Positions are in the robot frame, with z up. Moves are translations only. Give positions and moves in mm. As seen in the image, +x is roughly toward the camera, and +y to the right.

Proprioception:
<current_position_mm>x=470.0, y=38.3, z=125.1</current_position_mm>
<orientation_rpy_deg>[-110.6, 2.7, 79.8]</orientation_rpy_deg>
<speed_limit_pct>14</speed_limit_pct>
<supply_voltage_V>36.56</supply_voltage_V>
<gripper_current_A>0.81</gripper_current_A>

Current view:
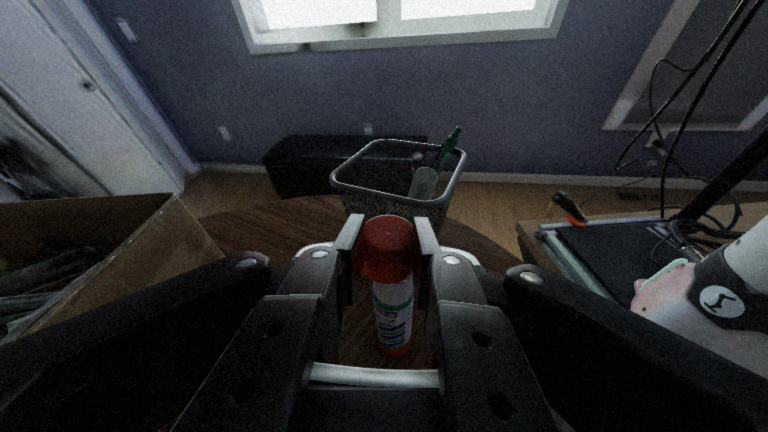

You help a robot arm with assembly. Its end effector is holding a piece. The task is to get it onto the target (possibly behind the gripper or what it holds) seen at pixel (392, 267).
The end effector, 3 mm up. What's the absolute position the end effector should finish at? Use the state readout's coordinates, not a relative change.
x=470.0, y=38.3, z=128.1

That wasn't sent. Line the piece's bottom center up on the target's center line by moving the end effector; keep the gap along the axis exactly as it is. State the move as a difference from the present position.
x=-5.1, y=3.1, z=0.0

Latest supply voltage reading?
36.56 V
